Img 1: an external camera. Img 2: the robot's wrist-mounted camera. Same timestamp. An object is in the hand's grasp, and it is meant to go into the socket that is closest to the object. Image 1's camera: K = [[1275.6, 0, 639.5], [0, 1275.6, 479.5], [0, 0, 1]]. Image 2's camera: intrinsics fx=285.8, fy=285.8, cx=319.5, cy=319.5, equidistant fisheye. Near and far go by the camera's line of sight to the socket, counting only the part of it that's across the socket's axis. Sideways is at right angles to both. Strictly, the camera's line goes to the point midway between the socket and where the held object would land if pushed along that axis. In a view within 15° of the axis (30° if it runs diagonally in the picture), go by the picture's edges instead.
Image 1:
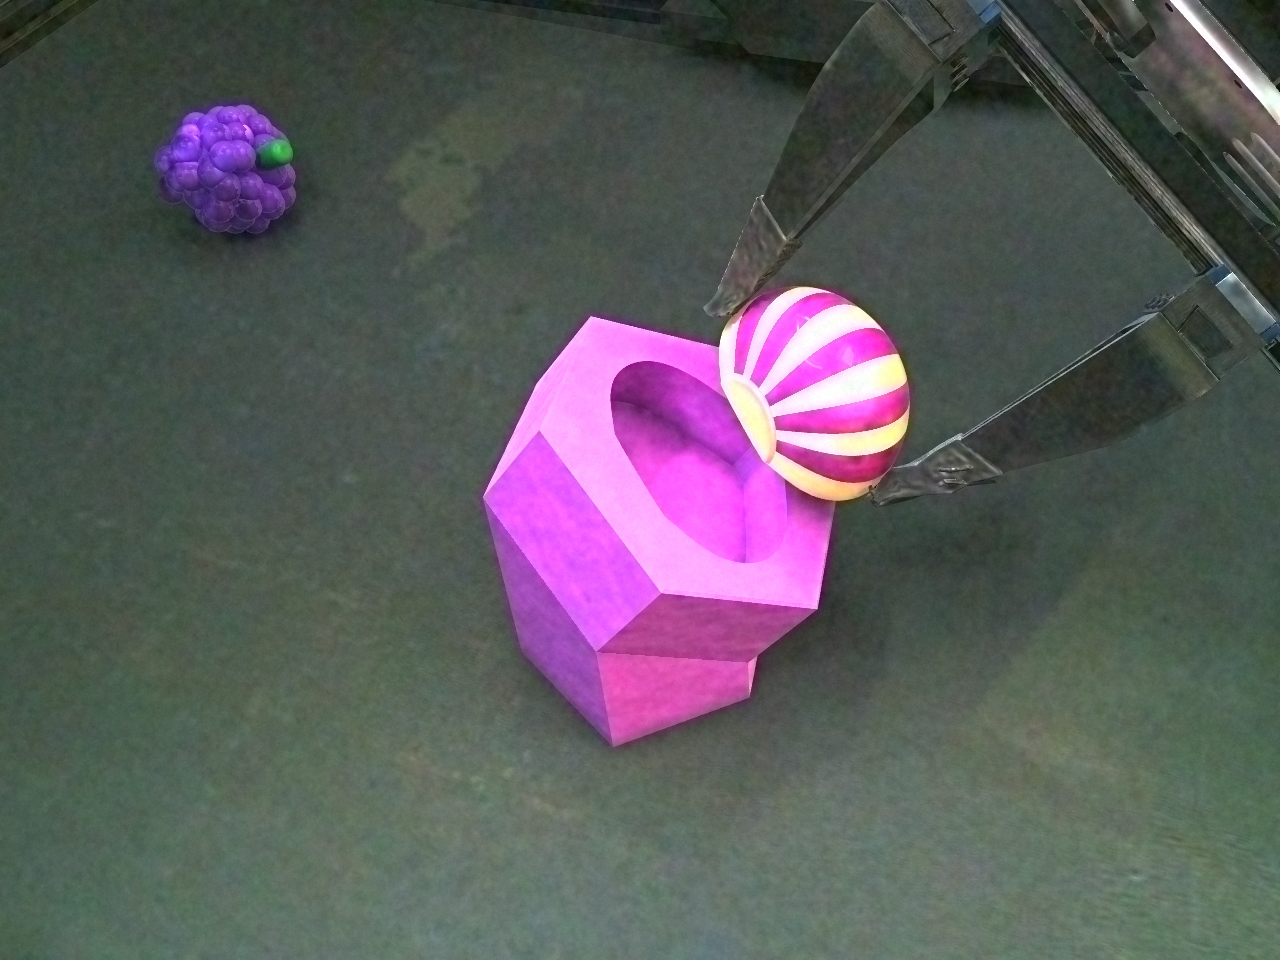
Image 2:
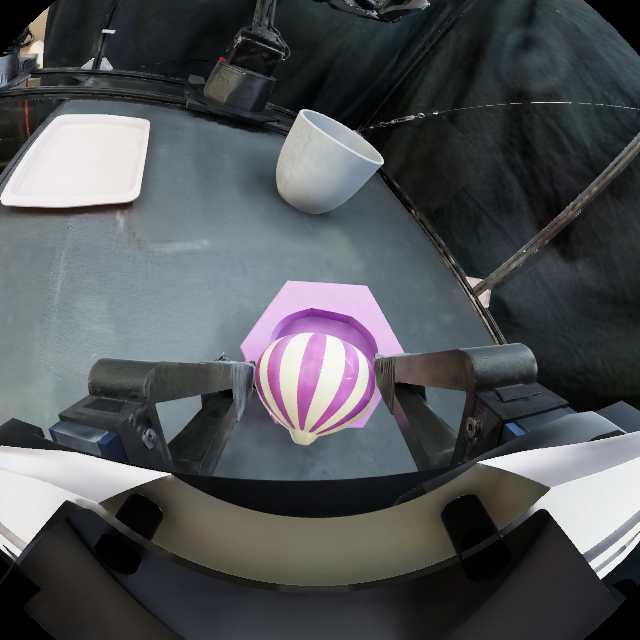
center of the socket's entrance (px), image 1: (702,457)
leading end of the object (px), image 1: (804,400)
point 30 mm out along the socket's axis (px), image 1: (772,388)
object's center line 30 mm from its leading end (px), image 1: (865,343)
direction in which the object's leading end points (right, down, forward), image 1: [-0.36, 0.39, 0.85]
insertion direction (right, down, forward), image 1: [-0.53, 0.54, 0.65]
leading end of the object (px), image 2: (314,386)
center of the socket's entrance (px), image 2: (323,352)
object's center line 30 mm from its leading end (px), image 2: (312,361)
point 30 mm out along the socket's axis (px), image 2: (326,343)
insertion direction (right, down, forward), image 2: [-0.03, 0.24, 0.97]
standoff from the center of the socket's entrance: 22 mm
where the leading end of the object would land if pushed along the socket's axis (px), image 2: (314,386)
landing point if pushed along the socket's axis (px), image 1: (753,449)
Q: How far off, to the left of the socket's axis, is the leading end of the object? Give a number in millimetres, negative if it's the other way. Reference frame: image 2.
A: 5
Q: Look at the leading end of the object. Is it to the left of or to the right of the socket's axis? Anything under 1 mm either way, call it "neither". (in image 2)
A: left
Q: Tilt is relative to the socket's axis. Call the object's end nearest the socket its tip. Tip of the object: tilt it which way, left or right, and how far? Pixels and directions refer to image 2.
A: 2° to the left
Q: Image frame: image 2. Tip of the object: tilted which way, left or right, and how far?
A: 2° to the right
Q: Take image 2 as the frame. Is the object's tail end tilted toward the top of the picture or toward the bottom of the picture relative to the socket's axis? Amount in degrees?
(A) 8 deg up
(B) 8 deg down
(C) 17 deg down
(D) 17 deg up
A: D
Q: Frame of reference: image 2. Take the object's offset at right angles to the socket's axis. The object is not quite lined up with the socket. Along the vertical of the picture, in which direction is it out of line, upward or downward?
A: Downward
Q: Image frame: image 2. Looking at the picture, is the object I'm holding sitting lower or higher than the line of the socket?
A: lower
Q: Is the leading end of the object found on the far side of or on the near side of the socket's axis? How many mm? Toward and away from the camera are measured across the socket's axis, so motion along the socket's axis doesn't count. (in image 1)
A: far side, 18 mm
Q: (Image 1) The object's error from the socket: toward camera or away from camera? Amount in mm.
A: Away from camera, 18 mm.
